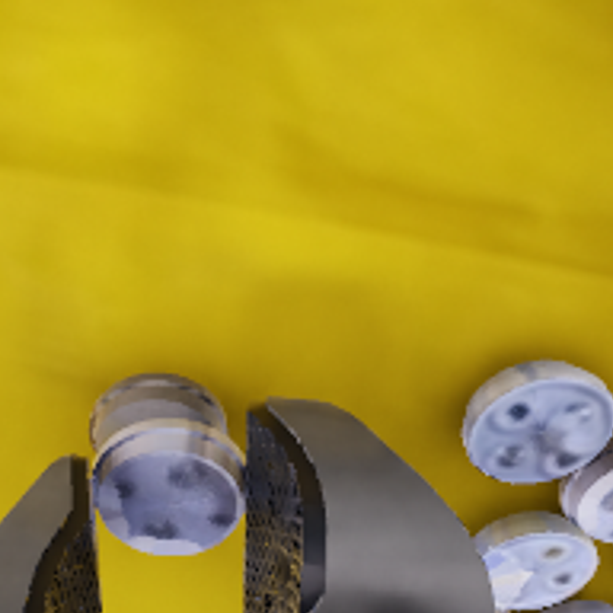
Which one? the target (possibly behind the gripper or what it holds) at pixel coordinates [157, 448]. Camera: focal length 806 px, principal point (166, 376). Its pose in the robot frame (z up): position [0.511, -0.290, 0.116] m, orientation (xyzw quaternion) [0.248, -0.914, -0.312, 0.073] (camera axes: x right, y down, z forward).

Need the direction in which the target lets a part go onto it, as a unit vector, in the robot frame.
[0.00, 0.00, -1.00]
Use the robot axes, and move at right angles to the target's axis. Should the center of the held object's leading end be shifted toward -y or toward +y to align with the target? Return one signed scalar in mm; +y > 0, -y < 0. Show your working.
Move to the right ≈ -2.6 mm, along [-0.88, -0.48, 0.00]
Move away from the viewer ≈ 6.6 mm, along [-0.48, 0.88, 0.00]
y: -2.6 × -0.48 + 6.6 × 0.88 = 7.1 mm
Answer: 7.1
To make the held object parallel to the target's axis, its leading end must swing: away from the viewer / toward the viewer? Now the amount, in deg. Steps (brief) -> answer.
Leading end at (171, 477)
10 mm back along its center line: (169, 521)
If it were straight, that would be at (170, 523)
The difference has a component of 1.6 px toward the viewer
At about 4.44 px/mm, that's 1.6 / 4.44 = 0.4 mm
Its back end leans asin(0.4 / 10) = 2° that way, so its leading end points away from the viewer
Answer: toward, 2 deg
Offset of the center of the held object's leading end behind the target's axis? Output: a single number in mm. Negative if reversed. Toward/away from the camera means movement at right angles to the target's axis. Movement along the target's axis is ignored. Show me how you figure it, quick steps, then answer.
Leading end at (171, 477), target at (157, 448)
Gap along the axis ≈ 14.2 mm
Pushed straight on, it lands at (172, 421)
Its miss has a component of 27.3 px toward the viewer
Scale that way ≈ 4.15 px/mm
Offset = 27.3 / 4.15 = 6.6 mm
Answer: -6.6
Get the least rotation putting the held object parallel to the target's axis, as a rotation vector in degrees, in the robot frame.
[-1, -2, 0]
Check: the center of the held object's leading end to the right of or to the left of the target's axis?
right
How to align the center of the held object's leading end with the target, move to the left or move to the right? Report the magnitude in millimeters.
left, 2.6 mm
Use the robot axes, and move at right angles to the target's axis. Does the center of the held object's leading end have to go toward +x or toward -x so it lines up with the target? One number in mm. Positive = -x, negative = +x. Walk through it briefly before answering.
Move to the right ≈ -2.6 mm, along [-0.88, -0.48, 0.00]
Move away from the viewer ≈ 6.6 mm, along [-0.48, 0.88, 0.00]
x: -2.6 × -0.88 + 6.6 × -0.48 = -0.9 mm
Answer: 0.9
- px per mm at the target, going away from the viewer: 4.0
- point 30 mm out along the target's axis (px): (151, 580)
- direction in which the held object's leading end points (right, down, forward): [0.04, -0.58, 0.82]
